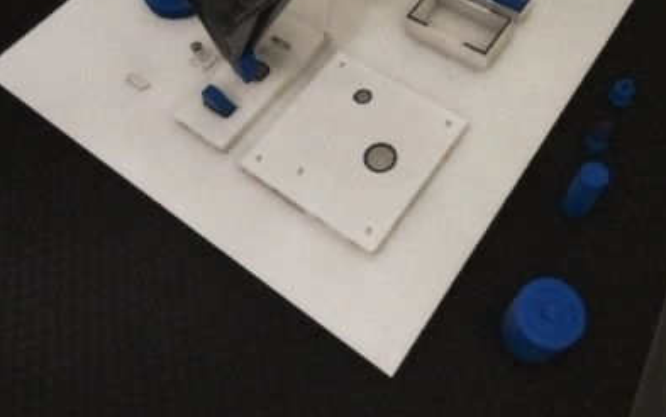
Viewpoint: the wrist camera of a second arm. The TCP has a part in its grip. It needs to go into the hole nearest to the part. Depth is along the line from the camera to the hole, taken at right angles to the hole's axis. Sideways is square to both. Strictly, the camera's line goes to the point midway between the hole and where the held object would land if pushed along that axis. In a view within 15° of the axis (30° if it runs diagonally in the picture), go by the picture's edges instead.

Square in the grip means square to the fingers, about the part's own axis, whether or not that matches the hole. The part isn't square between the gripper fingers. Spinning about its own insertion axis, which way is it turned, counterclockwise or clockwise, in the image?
clockwise
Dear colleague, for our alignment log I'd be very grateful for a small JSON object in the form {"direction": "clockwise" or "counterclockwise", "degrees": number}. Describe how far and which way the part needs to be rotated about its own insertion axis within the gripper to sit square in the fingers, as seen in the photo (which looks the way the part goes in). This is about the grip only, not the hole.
{"direction": "counterclockwise", "degrees": 15}
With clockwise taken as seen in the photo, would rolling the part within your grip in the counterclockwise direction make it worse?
No
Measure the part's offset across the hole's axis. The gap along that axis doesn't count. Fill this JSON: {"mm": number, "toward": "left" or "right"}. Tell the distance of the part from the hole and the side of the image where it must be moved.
{"mm": 8.1, "toward": "right"}
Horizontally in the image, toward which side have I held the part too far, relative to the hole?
The left.
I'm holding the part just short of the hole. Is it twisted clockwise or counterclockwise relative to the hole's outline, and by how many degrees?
Clockwise, 15 degrees.
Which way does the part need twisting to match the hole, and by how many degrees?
Counterclockwise, 15°
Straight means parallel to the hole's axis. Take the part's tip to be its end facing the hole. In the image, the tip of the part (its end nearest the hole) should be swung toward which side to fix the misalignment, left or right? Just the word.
right
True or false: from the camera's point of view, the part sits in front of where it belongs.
True
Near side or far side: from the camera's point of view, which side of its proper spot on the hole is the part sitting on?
Near side
